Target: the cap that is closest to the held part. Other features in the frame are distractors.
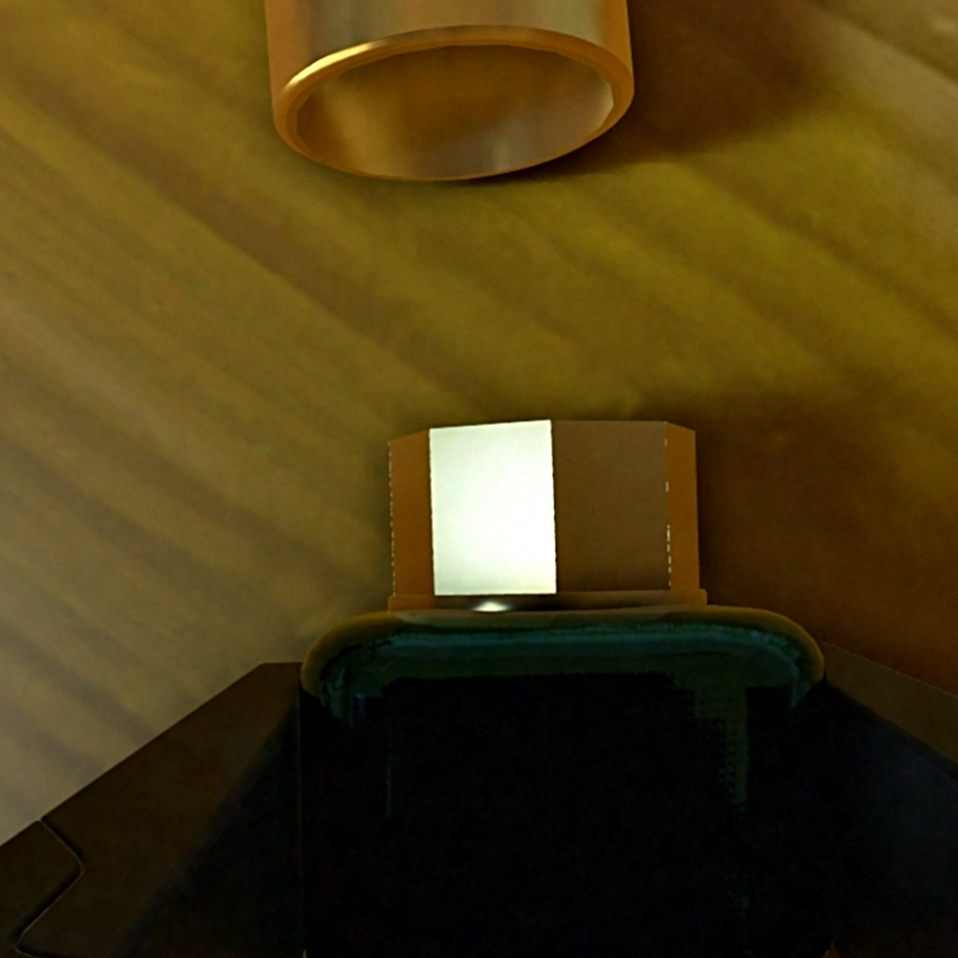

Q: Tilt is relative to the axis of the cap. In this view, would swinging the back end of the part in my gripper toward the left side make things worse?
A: Yes

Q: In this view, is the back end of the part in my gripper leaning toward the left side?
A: Yes

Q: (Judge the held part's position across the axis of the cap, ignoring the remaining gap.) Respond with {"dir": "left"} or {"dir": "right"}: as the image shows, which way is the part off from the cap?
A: {"dir": "right"}

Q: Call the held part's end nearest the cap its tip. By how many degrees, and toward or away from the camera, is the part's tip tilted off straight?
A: 3 degrees, toward the camera.

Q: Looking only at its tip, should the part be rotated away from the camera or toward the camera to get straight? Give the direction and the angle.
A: Away from the camera, 3°

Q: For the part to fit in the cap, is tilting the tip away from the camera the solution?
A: Yes
